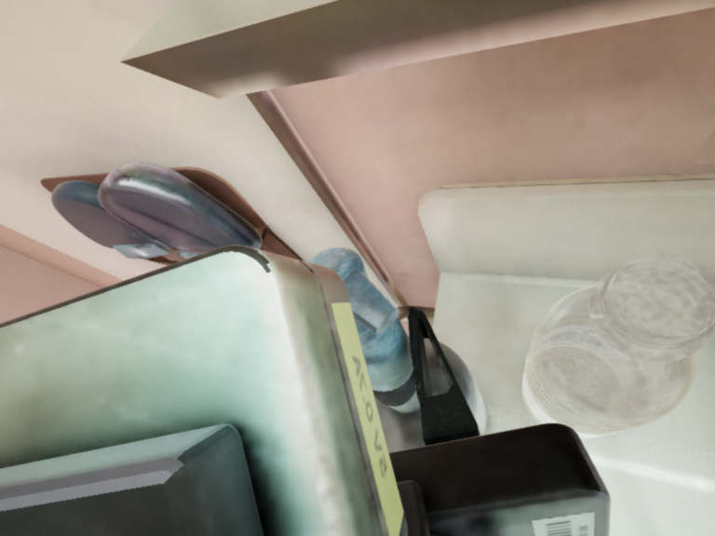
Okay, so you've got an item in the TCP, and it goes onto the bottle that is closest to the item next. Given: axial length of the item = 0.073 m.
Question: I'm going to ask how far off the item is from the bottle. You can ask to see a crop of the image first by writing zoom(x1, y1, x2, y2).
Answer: zoom(290, 280, 440, 430)
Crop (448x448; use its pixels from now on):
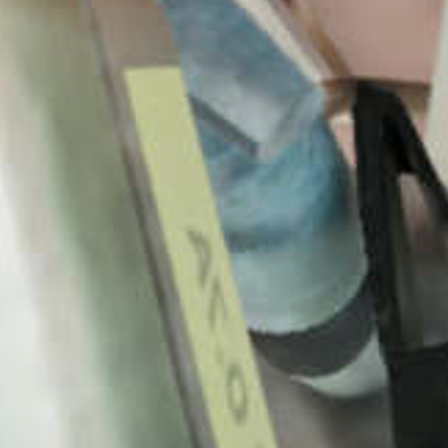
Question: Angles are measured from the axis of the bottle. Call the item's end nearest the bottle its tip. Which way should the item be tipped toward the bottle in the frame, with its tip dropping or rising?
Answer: rising
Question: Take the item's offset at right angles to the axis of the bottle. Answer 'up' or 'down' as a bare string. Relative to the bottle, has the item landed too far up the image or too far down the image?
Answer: up
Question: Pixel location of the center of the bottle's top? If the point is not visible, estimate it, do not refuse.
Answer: [309, 303]
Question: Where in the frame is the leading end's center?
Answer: [286, 244]
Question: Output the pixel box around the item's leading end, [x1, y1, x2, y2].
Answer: [200, 164, 375, 334]
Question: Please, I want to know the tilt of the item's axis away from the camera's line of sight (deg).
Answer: 31°
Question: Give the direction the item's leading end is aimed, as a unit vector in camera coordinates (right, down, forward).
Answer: [0.34, 0.64, 0.69]
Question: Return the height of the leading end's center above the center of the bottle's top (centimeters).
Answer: 1.29 cm
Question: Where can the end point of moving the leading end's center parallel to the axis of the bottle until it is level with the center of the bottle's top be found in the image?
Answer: [307, 261]
